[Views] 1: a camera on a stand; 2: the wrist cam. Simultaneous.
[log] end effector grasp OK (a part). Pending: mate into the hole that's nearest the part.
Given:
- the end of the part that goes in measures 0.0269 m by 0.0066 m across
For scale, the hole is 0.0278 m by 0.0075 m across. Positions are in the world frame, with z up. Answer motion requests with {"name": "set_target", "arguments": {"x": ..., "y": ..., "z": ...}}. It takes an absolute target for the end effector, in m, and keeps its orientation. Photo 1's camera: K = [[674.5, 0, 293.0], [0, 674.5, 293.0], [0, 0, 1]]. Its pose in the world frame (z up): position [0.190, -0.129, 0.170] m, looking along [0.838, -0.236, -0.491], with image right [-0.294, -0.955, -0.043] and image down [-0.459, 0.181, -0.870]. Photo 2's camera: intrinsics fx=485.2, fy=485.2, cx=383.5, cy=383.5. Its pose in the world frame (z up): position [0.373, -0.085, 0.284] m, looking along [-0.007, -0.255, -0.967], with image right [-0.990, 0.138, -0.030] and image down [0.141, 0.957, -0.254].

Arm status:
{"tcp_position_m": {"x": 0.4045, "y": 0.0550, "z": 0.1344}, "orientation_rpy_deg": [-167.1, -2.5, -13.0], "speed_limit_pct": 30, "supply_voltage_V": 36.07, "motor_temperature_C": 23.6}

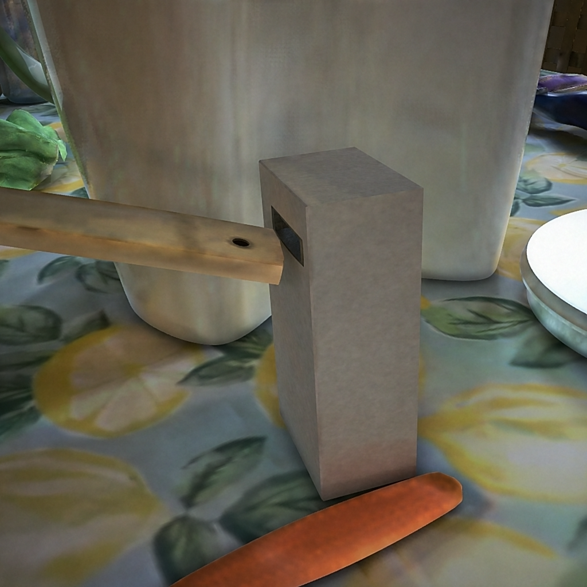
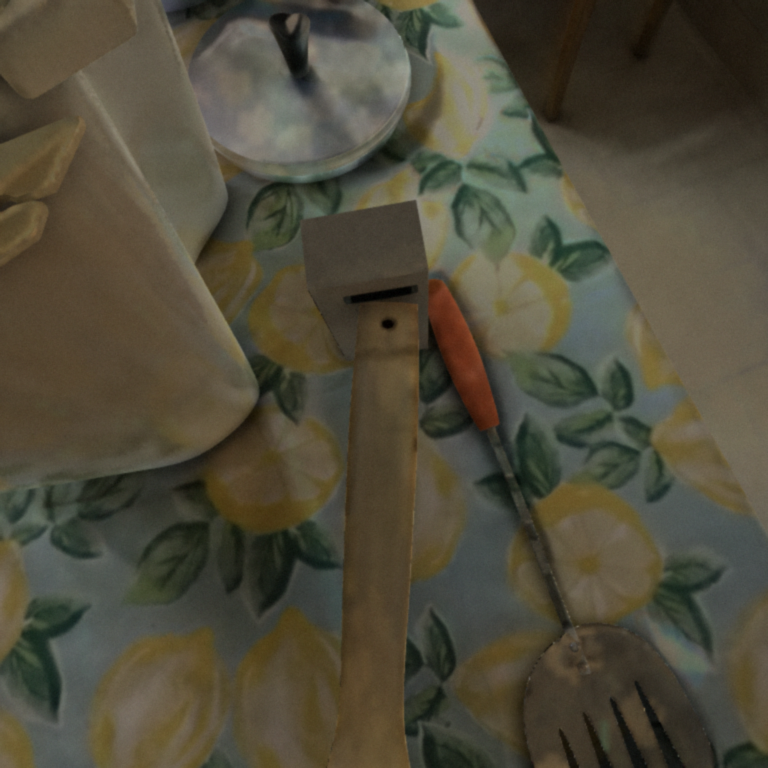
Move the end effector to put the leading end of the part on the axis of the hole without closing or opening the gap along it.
{"name": "set_target", "arguments": {"x": 0.4072, "y": 0.0550, "z": 0.1398}}
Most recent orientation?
[-167.1, -2.5, -13.0]
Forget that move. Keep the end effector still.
{"name": "set_target", "arguments": {"x": 0.4045, "y": 0.0550, "z": 0.1344}}
